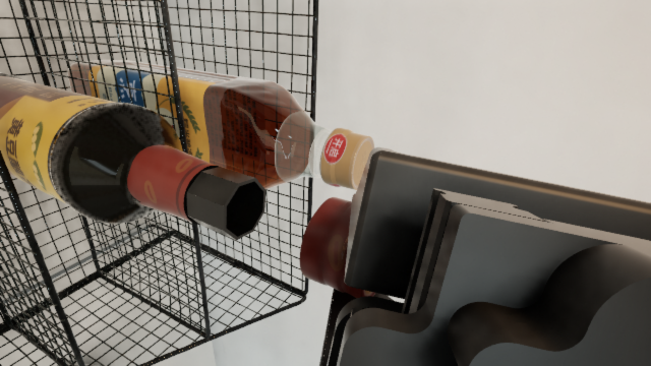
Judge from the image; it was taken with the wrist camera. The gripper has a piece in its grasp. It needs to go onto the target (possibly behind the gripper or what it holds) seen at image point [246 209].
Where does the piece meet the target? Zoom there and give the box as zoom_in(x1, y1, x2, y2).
zoom_in(220, 130, 400, 310)
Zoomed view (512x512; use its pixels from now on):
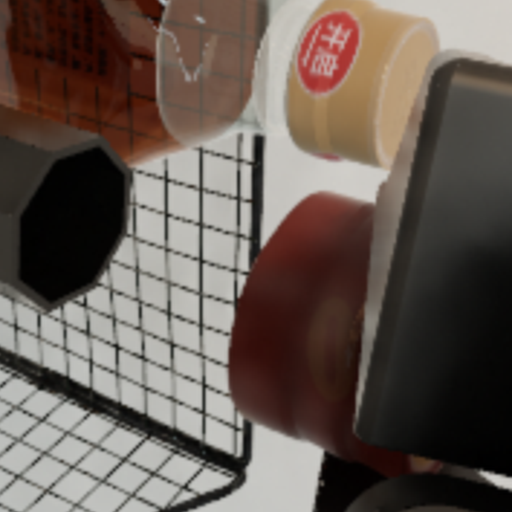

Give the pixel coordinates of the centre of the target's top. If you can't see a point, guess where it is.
[76, 224]

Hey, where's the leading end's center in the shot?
[286, 302]

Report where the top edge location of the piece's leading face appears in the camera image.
[326, 190]

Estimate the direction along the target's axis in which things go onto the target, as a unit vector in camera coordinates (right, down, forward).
[-0.87, -0.25, 0.43]

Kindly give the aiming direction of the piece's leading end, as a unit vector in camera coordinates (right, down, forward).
[-0.86, -0.24, 0.44]

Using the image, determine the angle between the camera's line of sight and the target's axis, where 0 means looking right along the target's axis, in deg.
53

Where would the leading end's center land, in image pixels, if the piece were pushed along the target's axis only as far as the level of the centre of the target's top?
[84, 228]

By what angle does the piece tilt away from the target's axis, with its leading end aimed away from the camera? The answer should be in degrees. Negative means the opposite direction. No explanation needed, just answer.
1

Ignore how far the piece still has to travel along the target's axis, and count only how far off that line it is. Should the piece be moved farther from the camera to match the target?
No

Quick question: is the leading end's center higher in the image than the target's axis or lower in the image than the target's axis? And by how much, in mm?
0 mm
